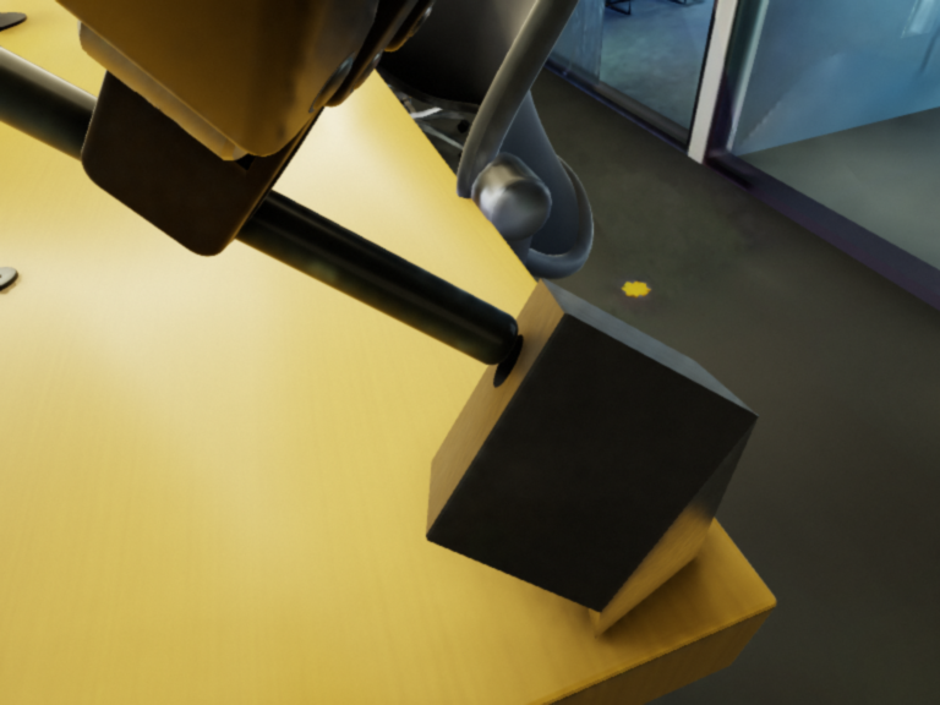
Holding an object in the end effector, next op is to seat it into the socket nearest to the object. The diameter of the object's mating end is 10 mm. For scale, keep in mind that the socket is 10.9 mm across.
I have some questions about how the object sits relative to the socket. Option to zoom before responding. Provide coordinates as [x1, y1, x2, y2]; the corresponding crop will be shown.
[330, 220, 600, 490]
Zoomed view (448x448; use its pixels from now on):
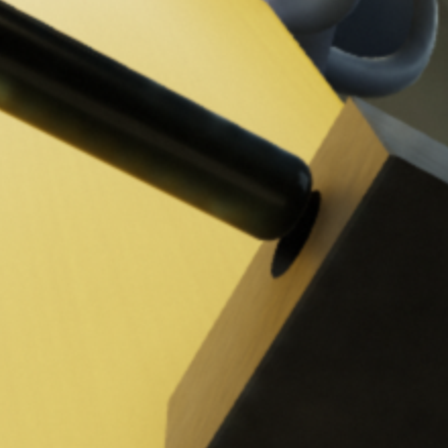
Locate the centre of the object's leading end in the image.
(299, 209)
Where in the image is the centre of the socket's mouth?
(295, 233)
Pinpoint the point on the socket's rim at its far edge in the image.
(284, 227)
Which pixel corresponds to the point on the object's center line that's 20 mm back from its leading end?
(133, 123)
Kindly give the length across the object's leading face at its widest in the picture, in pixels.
85
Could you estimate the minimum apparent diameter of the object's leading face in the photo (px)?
22
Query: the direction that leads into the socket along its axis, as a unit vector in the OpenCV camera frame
[0.88, 0.44, 0.19]
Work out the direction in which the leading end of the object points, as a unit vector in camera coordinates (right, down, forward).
[0.88, 0.44, 0.20]
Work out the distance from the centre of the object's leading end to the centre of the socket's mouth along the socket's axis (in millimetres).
1.4
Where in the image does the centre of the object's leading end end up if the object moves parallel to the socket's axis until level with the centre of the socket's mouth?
(310, 214)
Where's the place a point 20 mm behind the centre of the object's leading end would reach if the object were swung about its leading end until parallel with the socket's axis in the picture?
(133, 124)
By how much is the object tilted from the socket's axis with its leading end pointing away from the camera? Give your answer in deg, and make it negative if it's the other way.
0
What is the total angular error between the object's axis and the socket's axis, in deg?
0
